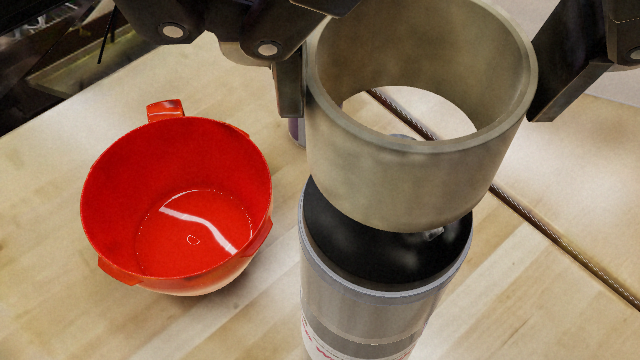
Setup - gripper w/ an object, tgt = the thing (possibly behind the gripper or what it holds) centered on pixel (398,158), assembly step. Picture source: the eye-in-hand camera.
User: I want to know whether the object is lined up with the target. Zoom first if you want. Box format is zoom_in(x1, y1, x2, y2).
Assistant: zoom_in(250, 20, 510, 280)
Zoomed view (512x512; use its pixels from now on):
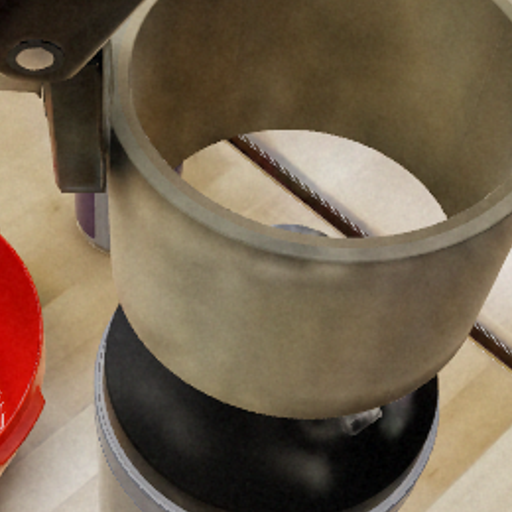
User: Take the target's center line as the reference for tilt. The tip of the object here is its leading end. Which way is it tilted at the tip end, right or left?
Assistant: right
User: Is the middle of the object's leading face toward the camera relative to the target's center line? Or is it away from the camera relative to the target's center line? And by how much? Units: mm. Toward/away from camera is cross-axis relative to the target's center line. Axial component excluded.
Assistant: Away, 1 mm
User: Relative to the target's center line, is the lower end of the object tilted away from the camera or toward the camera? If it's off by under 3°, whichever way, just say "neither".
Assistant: neither
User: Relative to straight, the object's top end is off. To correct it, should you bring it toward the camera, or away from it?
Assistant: away
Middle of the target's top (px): [293, 272]
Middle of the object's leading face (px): [295, 254]
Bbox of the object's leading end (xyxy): [112, 115, 482, 419]
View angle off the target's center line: 35°
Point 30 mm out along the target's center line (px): [320, 164]
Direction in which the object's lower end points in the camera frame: [0.02, 0.51, 0.86]
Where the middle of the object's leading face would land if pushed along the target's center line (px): [291, 269]
